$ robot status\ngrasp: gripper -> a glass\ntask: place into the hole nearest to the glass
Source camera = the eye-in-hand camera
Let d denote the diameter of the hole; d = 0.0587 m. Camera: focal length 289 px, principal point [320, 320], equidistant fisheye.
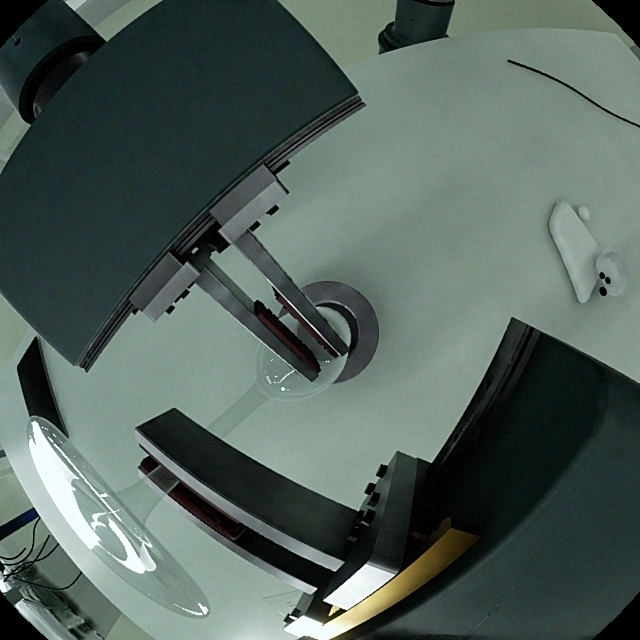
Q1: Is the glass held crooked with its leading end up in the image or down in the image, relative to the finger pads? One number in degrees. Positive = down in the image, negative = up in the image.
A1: 0
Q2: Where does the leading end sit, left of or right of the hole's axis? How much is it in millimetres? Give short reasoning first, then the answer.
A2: Leading end at [322, 335], hole at [326, 333]
Gap along the axis ≈ 8.0 mm
Pushed straight in, it lands at [323, 335]
Its miss has a component of 3.4 px left
Scale that way ≈ 1.13 px/mm
Offset = 3.4 / 1.13 = 3.0 mm
Final answer: Left, 3.0 mm
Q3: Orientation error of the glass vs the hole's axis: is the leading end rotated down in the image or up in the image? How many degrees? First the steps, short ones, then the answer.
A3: Leading end at [322, 335]
50 mm back along its center line: [303, 352]
If it were straight, that would be at [316, 337]
The difference has a component of 14.9 px down in the image
At about 1.46 px/mm, that's 14.9 / 1.46 = 10.2 mm
Its back end leans asin(10.2 / 50) = 12° that way, so its leading end points up in the image
Final answer: Up, 12 degrees
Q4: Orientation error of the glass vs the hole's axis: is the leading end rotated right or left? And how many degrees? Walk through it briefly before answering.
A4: Leading end at [322, 335]
50 mm back along its center line: [303, 352]
If it were straight, that would be at [316, 337]
The difference has a component of 13.1 px left
At about 1.45 px/mm, that's 13.1 / 1.45 = 9.0 mm
Its back end leans asin(9.0 / 50) = 10° that way, so its leading end points right
Final answer: Right, 10 degrees
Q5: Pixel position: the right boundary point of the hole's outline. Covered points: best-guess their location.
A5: [360, 333]
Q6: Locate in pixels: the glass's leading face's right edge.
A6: [351, 336]
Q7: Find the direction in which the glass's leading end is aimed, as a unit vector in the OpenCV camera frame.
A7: [0.27, -0.18, 0.95]
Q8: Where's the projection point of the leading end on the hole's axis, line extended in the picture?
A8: [326, 333]
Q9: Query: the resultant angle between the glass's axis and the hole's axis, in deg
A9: 16 degrees
